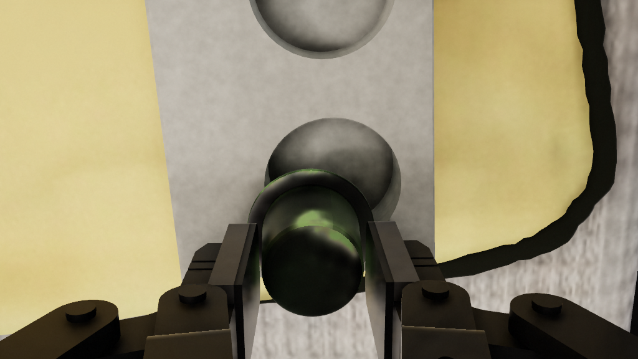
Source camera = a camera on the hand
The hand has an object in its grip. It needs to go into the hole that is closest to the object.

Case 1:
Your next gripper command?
Shift the object 6.6 mm right and 11.9 mm towards the camera. Then guide it straight in.
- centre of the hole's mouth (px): (332, 184)
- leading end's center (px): (310, 229)
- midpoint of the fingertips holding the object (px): (312, 269)
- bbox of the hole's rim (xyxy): [264, 117, 401, 248]
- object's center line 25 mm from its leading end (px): (312, 266)
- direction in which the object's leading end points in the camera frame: [-0.03, -0.27, 0.96]
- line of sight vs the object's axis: 20.4°
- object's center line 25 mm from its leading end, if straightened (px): (311, 269)
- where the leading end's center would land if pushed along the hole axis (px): (310, 227)
